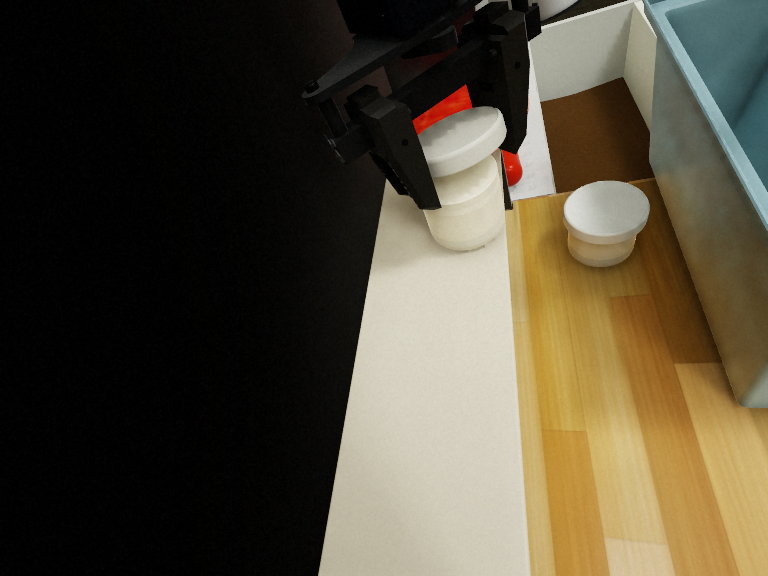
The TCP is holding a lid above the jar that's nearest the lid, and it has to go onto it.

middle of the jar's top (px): [454, 174]
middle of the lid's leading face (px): [457, 149]
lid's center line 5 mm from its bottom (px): [453, 139]
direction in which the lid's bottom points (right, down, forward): [0.44, 0.69, 0.58]
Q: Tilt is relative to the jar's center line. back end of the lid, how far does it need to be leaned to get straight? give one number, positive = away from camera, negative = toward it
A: -13°
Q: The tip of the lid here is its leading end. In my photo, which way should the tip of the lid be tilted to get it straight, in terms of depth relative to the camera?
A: Away from the camera
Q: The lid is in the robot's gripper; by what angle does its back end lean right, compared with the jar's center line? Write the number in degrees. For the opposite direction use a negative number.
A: -6
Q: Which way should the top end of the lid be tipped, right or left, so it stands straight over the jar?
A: It should be tipped right.
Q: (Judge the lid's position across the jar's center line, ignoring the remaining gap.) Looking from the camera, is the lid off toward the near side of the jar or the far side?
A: Far side
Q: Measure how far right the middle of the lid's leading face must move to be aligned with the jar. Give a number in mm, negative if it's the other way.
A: -4
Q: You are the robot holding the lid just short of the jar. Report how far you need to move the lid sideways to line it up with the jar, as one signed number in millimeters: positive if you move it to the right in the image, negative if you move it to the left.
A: -4 mm
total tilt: 15°
